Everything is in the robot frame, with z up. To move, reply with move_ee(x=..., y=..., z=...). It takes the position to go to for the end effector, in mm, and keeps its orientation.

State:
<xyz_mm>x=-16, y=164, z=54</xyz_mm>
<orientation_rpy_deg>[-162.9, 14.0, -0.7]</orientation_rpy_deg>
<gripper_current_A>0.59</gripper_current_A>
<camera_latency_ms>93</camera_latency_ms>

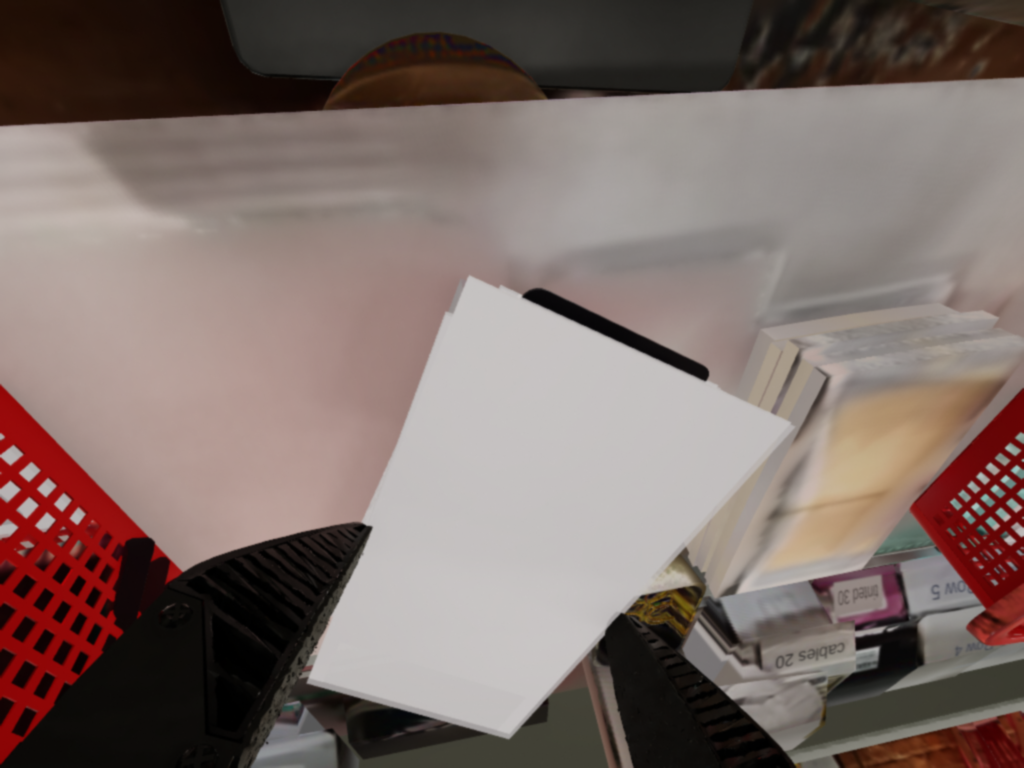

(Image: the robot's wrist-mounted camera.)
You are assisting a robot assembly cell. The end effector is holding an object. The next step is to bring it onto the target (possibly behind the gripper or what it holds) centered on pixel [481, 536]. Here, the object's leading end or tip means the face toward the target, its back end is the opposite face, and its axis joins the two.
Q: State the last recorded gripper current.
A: 0.59 A
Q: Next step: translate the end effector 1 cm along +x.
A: move_ee(x=-6, y=164, z=54)
